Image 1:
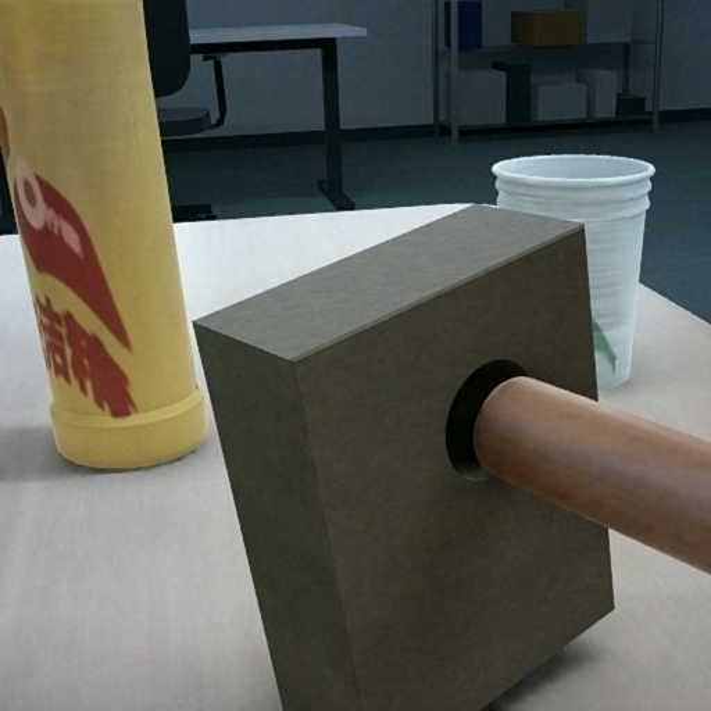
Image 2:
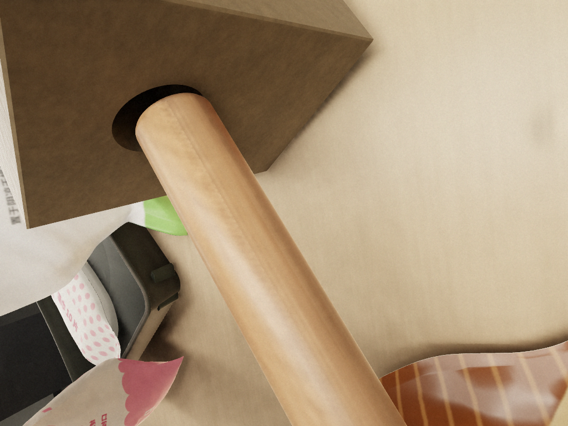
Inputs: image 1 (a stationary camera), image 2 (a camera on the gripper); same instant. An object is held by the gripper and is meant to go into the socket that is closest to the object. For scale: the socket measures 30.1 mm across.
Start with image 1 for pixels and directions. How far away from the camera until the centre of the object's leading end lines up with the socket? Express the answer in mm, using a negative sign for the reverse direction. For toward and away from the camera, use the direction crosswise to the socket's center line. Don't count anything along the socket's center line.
-3.5
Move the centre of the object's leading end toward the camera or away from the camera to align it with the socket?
toward
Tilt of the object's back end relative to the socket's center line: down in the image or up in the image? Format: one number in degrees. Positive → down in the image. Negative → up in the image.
+1
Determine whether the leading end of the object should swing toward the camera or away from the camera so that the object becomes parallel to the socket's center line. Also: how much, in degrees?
0°
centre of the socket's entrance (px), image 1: (491, 420)
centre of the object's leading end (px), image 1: (507, 424)
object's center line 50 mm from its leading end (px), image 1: (679, 494)
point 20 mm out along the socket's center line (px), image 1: (554, 444)
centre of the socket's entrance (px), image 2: (162, 121)
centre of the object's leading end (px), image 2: (173, 118)
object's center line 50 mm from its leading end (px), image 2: (253, 258)
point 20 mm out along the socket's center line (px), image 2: (191, 172)
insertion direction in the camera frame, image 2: [-0.51, -0.83, 0.20]
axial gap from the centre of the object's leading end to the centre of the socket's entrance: 1.9 mm
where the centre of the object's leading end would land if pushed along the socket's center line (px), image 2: (170, 114)
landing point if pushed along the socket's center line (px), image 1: (501, 422)
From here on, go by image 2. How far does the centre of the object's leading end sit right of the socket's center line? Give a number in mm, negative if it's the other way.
+3.2
